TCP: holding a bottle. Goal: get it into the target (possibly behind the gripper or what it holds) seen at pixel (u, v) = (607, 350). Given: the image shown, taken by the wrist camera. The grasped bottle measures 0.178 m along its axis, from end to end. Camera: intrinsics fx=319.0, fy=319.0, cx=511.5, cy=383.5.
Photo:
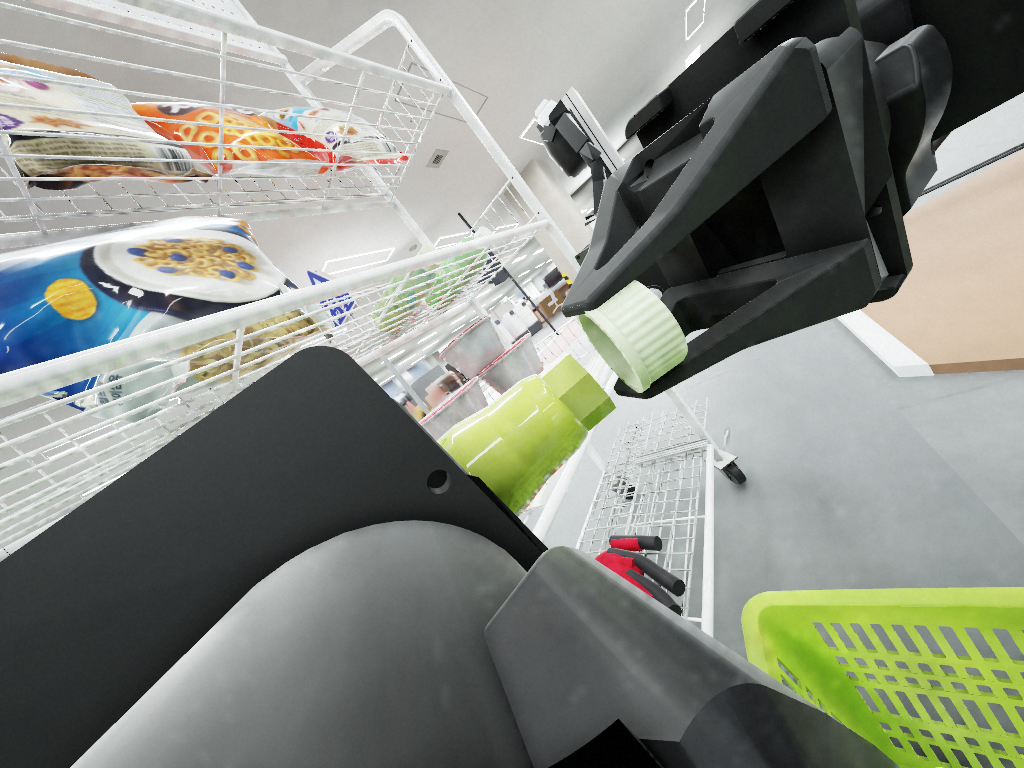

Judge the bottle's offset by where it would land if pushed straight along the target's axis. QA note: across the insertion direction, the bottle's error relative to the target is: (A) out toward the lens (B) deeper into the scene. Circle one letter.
B

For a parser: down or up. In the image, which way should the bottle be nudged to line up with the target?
up

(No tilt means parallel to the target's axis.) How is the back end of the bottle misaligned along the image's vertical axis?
Tilted down

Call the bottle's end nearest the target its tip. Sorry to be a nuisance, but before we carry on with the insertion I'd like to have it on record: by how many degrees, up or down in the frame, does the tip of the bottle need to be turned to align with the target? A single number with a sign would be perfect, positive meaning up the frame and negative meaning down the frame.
-4°

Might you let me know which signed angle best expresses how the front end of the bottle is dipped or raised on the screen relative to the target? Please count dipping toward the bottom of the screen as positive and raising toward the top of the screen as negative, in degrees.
-4°
